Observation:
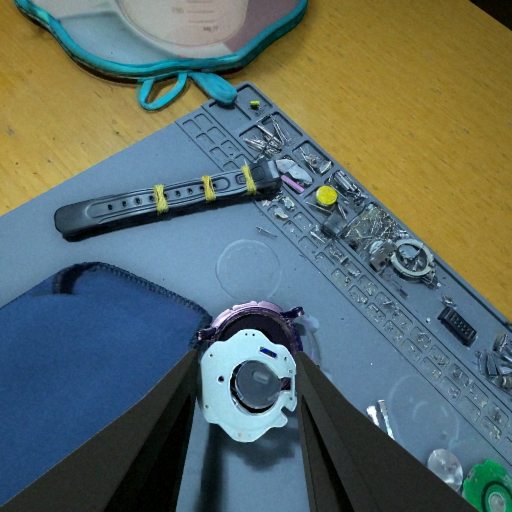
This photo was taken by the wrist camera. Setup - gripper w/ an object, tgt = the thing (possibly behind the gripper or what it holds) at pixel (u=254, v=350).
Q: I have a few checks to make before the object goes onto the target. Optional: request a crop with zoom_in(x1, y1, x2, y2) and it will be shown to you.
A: zoom_in(100, 280, 320, 500)
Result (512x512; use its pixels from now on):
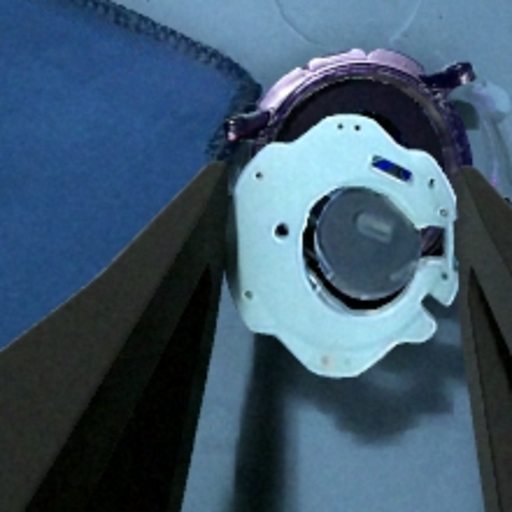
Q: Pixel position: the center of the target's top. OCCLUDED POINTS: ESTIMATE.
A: (359, 164)
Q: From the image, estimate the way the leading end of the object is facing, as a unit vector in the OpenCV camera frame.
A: [0.01, 0.29, 0.96]
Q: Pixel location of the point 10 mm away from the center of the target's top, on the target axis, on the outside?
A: (366, 164)
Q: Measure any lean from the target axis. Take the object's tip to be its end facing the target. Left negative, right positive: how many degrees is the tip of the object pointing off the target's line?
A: 9°
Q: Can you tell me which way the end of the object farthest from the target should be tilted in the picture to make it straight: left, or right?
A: Right
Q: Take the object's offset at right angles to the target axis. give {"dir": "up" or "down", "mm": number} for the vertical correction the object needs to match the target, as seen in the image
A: {"dir": "up", "mm": 11}
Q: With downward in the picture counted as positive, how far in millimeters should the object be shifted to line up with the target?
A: -11 mm
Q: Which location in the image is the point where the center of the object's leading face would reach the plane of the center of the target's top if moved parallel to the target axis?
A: (325, 220)
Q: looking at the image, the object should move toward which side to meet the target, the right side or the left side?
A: the right side
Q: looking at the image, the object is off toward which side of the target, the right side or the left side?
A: the left side
